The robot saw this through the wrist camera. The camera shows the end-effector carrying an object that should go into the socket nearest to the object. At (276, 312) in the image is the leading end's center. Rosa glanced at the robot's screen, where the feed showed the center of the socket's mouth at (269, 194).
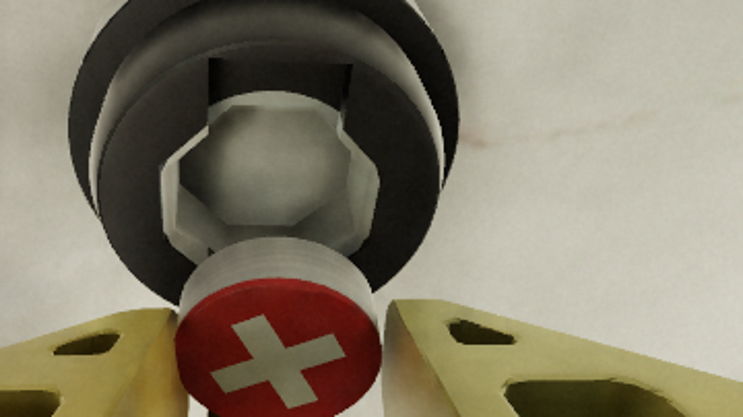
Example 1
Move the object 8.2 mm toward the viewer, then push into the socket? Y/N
No. Swing the object's tail end 3° to the right, pivoting on its leading end. Then make that move, and push it straight in.
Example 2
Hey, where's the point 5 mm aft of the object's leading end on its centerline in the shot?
(276, 344)
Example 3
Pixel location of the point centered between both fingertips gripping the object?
(277, 337)
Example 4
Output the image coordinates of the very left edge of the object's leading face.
(181, 316)
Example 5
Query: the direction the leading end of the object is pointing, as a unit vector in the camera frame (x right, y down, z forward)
[0.02, -0.62, 0.78]
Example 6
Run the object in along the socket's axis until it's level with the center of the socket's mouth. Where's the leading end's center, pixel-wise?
(271, 248)
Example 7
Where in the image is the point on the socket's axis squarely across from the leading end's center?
(274, 256)
